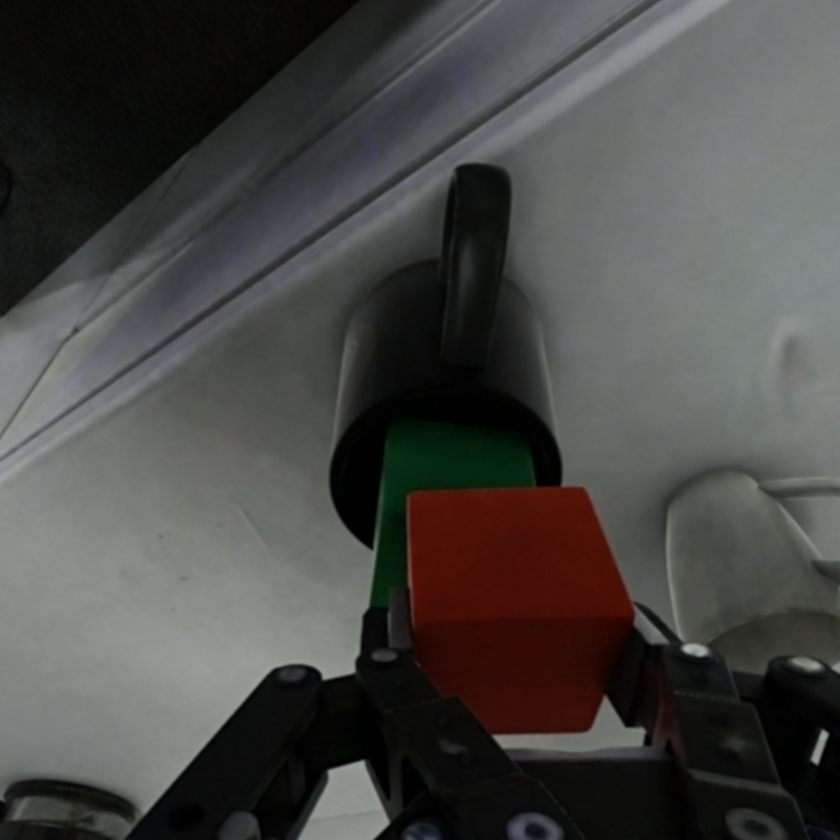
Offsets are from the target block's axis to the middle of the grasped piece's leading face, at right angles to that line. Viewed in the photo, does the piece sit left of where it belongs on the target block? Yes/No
No
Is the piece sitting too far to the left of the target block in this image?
No
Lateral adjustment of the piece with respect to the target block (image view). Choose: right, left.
Left
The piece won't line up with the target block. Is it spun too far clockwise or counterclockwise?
It's spun 9° too far counterclockwise.
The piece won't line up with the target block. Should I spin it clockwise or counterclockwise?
Spin it 9° clockwise.
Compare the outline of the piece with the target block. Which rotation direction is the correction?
Clockwise
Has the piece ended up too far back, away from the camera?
No
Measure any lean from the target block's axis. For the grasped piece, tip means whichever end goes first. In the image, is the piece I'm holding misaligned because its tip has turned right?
No
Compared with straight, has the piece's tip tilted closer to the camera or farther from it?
Farther from the camera.
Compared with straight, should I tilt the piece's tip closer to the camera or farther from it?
Closer to the camera.
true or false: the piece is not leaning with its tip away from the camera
false
